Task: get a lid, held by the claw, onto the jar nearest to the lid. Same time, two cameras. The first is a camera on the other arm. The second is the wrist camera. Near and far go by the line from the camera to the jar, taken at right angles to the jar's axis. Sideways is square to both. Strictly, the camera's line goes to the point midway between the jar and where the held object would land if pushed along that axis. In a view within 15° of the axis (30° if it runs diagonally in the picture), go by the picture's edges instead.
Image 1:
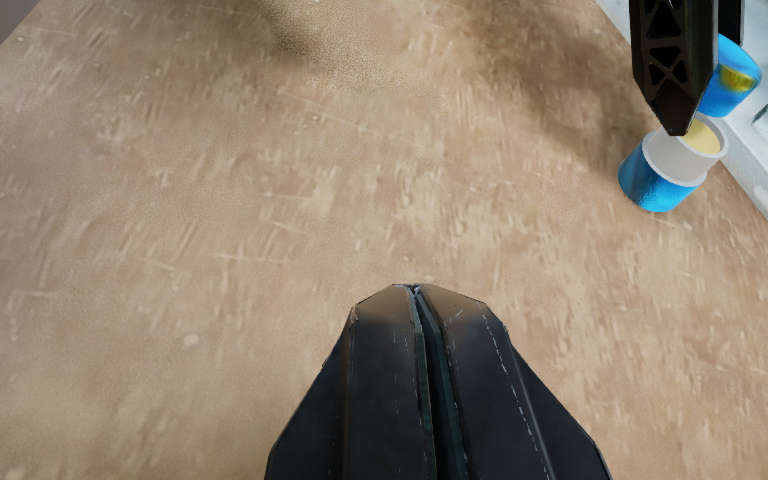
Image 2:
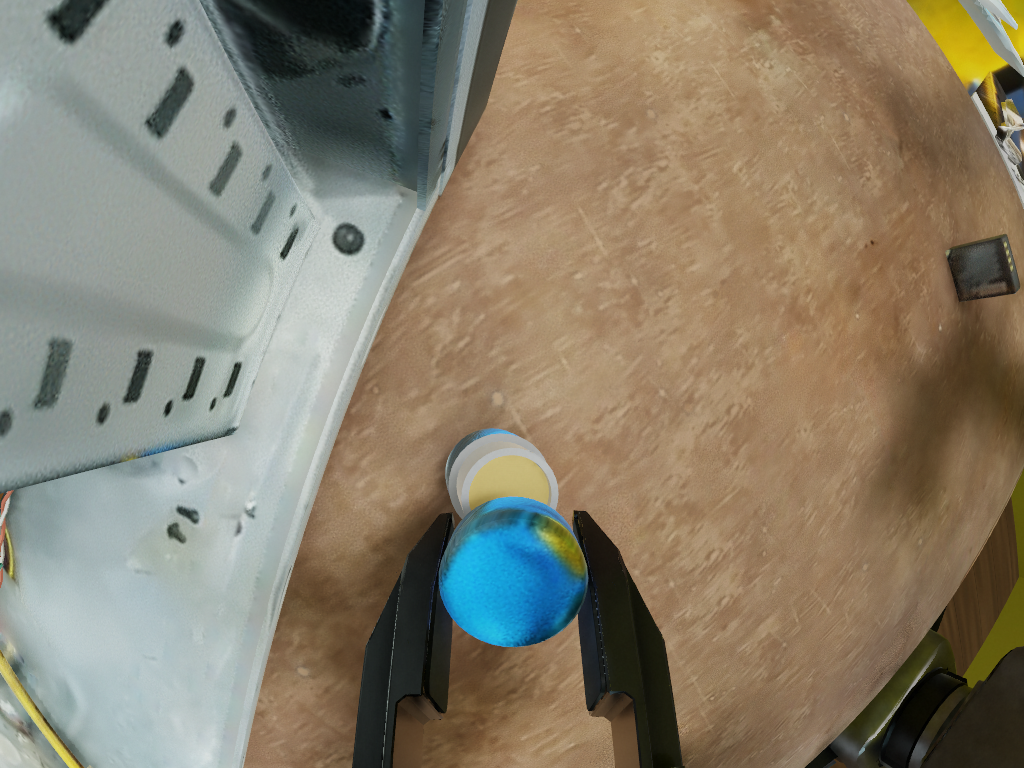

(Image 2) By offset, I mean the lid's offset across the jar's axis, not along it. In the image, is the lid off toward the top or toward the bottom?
Bottom
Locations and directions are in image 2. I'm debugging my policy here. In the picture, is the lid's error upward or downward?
Downward
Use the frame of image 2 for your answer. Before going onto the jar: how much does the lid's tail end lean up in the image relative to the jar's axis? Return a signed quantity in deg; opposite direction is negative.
1
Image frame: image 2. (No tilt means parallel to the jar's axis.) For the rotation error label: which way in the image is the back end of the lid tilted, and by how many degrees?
Left, 11°
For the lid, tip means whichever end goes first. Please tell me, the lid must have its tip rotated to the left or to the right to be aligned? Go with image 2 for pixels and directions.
To the left.
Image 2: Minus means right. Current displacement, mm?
2 mm
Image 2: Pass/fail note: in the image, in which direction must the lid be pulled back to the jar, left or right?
Right
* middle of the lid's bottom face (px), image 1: x=693, y=90
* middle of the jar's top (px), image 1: x=699, y=132
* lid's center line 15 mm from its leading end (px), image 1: x=721, y=61
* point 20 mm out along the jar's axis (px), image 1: x=732, y=99
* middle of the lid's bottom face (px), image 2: x=513, y=559
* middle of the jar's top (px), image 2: x=510, y=496
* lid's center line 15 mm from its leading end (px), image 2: x=513, y=580
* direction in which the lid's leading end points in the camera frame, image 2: [0.00, 0.03, 1.00]
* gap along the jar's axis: 12 mm
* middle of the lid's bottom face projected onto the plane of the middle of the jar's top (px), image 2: x=505, y=544
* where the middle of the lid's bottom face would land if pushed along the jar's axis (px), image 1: x=675, y=110
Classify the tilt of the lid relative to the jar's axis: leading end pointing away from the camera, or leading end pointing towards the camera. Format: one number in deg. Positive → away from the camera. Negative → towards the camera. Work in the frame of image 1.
-11
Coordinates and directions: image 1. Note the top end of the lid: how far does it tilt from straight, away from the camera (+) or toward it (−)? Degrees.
11°
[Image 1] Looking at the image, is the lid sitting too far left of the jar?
Yes
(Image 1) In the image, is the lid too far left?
Yes
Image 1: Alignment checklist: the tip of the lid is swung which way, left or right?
left
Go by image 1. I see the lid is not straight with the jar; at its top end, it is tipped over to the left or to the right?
It is tipped to the right.
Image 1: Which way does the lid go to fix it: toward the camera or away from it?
Toward the camera, 2 mm.
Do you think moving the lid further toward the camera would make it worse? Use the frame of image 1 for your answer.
No
